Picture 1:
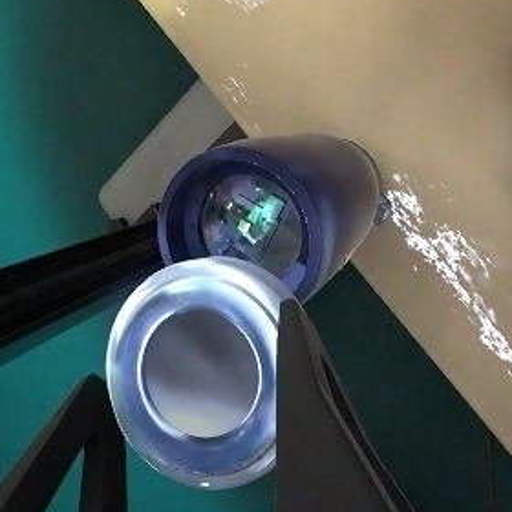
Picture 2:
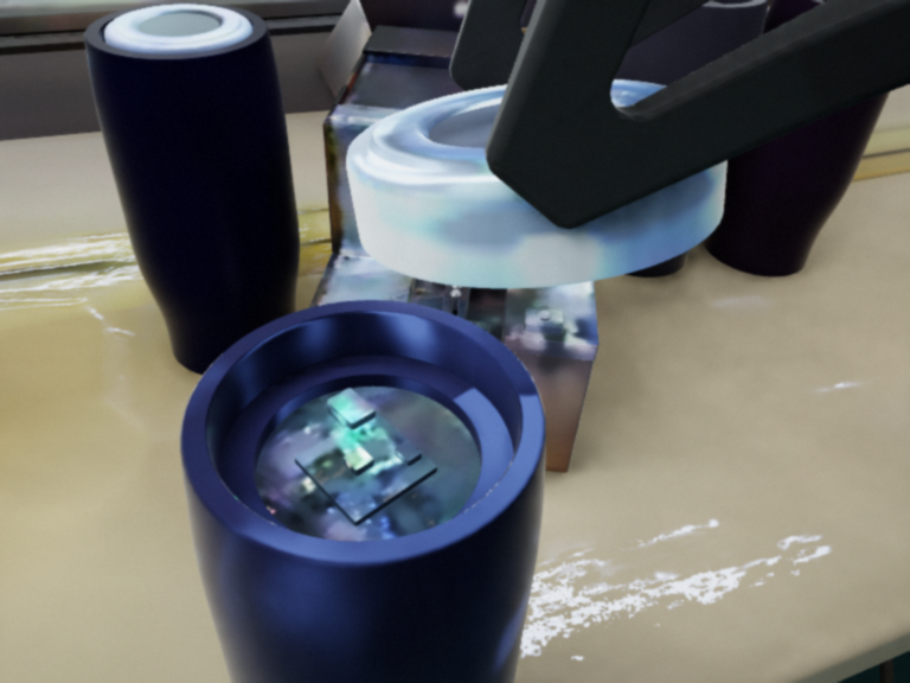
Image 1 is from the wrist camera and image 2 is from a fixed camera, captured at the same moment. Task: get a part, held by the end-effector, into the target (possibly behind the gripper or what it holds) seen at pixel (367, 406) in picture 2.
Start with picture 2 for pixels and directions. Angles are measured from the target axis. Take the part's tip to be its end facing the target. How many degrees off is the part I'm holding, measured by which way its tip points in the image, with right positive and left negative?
9°
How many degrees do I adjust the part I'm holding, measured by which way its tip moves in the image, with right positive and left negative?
-9°
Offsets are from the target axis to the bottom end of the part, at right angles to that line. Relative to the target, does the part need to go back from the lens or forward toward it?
Forward toward the lens, 6.4 mm.
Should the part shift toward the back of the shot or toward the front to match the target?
Toward the front
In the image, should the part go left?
Yes
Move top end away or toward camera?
toward
